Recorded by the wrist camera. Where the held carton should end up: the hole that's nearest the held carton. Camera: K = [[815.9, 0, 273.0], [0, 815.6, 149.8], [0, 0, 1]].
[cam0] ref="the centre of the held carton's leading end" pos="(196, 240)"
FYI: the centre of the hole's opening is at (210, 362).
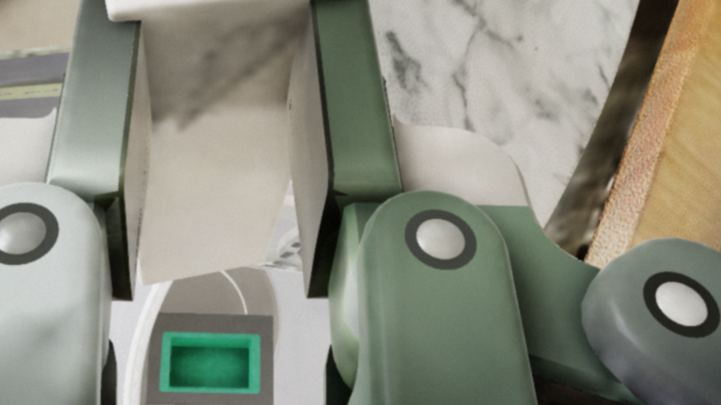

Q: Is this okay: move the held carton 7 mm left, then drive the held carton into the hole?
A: No. That move goes the wrong way. Twist the held carton 14° clockwise, as seen from its tail end. Shift the held carton 7 mm right. Then slide it straight in.
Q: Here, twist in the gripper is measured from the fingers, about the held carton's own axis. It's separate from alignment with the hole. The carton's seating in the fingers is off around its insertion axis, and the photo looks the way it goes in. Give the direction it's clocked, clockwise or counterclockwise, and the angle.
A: counterclockwise, 13°
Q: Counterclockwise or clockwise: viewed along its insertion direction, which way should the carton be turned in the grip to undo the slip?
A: It should be turned clockwise in the grip.
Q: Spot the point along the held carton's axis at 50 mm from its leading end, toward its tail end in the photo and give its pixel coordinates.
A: (204, 133)
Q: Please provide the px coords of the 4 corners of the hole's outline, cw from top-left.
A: (170, 336), (252, 338), (251, 388), (167, 386)
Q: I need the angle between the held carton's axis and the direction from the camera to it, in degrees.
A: 20°
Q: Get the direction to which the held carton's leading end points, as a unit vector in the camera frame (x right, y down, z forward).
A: [-0.11, 0.44, 0.89]
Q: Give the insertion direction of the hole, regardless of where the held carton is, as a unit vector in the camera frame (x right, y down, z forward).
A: [-0.11, 0.46, 0.88]
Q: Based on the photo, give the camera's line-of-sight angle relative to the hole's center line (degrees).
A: 13°
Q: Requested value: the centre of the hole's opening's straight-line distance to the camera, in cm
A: 28.0 cm
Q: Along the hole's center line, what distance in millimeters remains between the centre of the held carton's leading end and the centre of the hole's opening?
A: Unclear when looking along the axis: about 107 to 135 mm. A side view would help.
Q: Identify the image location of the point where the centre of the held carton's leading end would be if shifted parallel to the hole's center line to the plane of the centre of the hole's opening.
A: (188, 362)
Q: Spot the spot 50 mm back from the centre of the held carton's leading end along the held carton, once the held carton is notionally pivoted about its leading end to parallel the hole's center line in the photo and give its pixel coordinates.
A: (204, 125)
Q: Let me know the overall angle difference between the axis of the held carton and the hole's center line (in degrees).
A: 2°
